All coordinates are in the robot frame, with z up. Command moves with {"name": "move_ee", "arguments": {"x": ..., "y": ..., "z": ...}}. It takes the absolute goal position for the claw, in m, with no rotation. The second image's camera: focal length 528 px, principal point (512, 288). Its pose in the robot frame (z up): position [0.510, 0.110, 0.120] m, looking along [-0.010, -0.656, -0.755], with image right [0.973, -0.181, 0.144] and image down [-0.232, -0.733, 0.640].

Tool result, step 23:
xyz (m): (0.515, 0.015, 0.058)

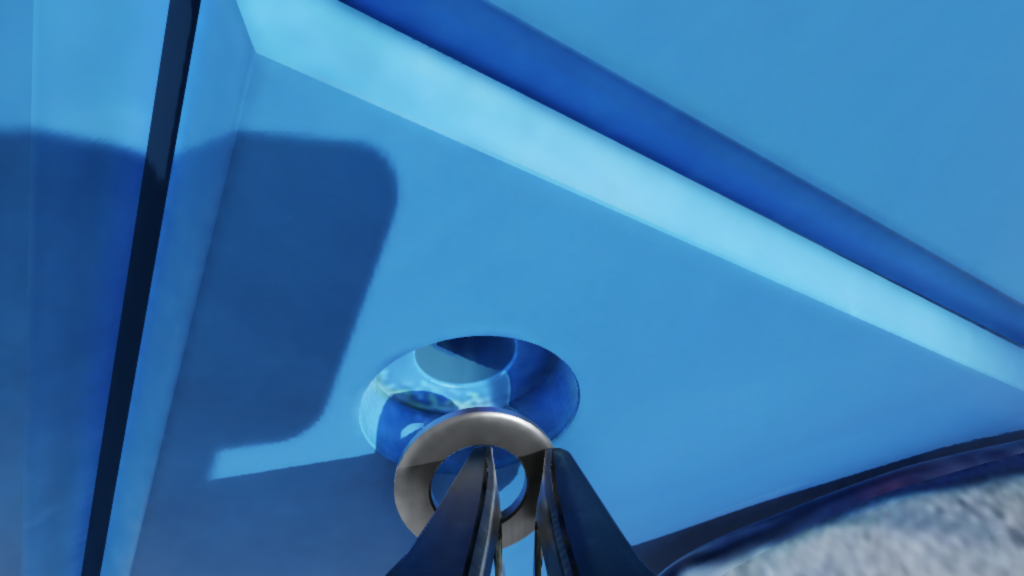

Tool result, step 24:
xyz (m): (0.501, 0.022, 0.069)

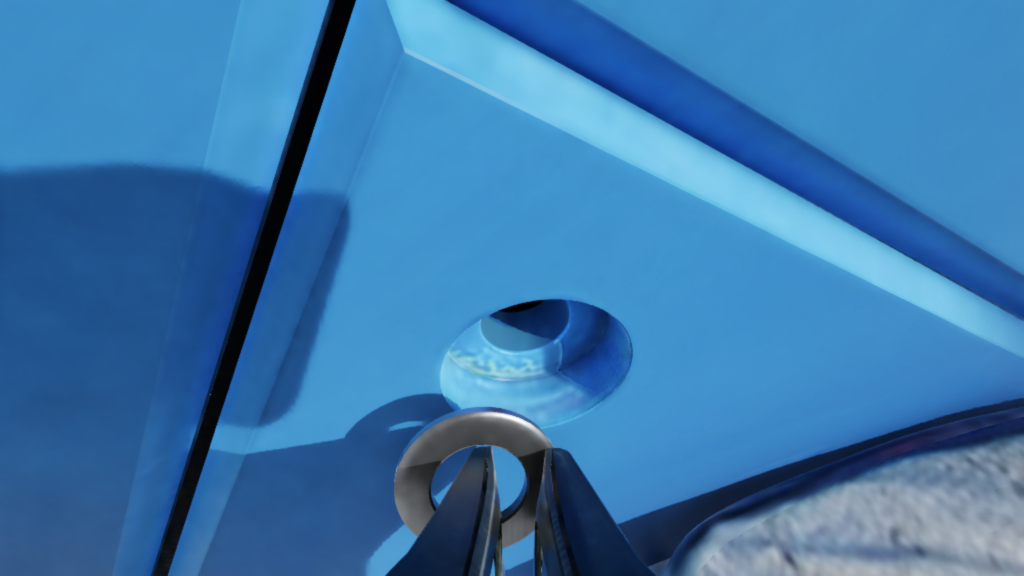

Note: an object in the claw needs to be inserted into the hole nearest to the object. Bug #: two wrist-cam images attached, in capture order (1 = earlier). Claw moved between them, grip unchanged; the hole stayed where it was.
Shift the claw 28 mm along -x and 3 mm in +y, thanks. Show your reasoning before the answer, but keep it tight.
Now at (0.501, 0.022, 0.069)
Move by (-0.028, 0.003, 0.000)
x: 0.501 - 0.028 = 0.473
y: 0.022 + 0.003 = 0.025
z: 0.069 + 0.000 = 0.069
So: {"name": "move_ee", "arguments": {"x": 0.473, "y": 0.025, "z": 0.069}}
